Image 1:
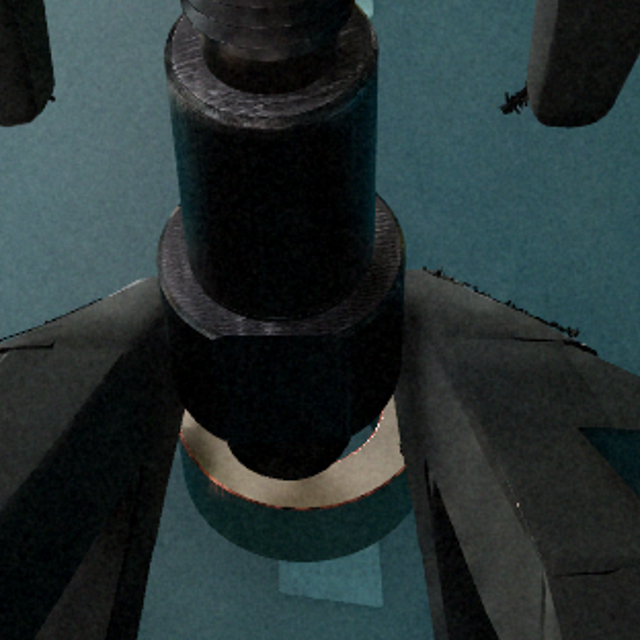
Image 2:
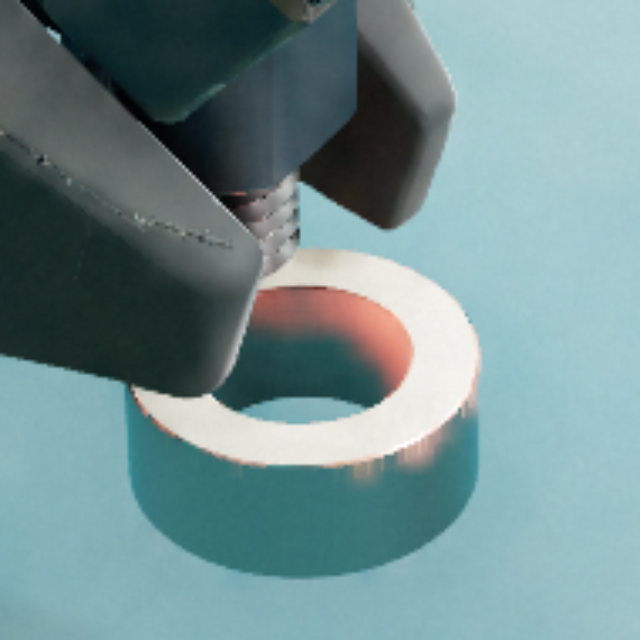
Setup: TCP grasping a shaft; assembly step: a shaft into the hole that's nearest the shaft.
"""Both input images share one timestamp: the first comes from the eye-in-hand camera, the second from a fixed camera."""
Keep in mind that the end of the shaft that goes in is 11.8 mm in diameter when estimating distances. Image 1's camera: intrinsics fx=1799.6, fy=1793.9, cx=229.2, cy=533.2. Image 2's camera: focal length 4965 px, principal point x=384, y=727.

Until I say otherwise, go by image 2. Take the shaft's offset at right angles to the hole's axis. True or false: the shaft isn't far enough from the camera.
False
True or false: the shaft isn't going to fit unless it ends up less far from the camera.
True
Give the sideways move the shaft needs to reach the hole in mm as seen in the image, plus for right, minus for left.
+5.4 mm
